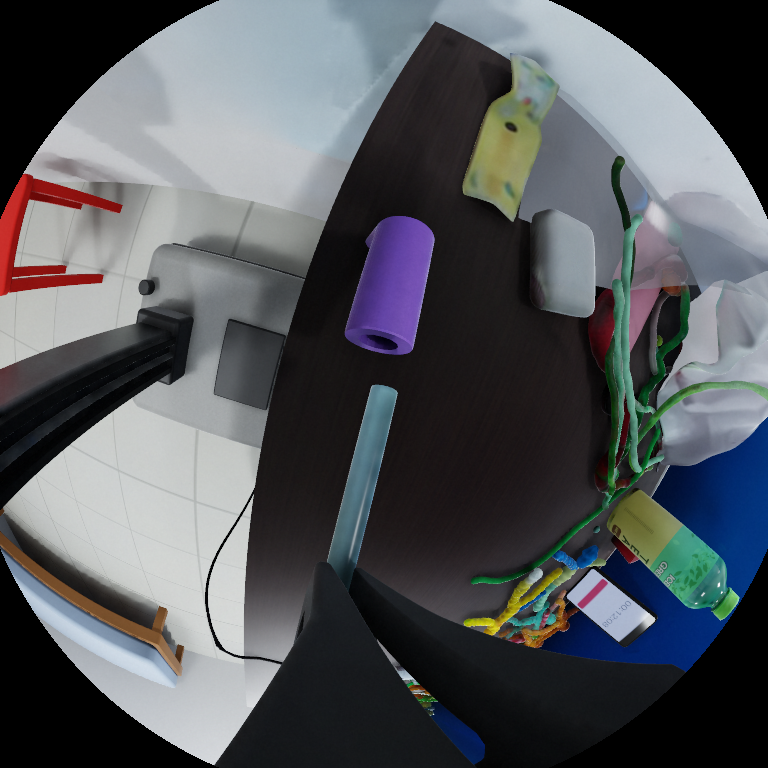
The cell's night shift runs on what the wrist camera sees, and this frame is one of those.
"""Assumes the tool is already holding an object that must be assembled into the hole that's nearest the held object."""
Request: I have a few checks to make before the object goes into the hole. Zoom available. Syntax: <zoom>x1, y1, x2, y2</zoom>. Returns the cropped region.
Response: <zoom>290, 300, 490, 500</zoom>
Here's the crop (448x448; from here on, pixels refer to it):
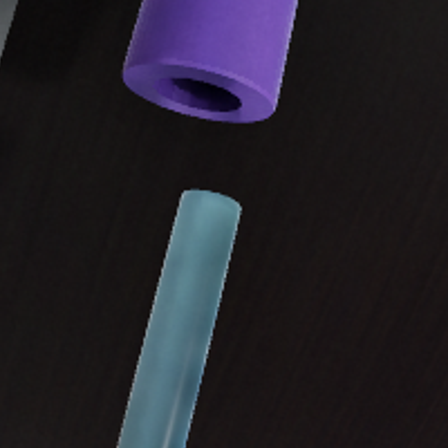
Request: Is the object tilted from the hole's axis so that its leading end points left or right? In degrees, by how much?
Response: 1° right
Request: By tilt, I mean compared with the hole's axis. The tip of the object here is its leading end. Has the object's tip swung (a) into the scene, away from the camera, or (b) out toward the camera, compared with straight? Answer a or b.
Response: a
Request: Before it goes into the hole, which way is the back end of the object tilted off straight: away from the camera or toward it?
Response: The back end is tilted 9° toward the camera.
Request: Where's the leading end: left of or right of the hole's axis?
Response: Right
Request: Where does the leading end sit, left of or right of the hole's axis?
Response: Right
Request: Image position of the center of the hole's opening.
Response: [197, 95]
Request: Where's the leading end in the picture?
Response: [211, 201]
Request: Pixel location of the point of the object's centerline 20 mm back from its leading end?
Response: [173, 357]
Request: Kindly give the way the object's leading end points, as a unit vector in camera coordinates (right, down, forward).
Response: [0.23, -0.92, 0.33]
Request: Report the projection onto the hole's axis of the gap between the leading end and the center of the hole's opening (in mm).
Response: 12.7
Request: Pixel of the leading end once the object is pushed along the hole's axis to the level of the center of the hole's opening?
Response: [232, 107]
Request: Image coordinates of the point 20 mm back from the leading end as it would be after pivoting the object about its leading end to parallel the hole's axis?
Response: [175, 357]
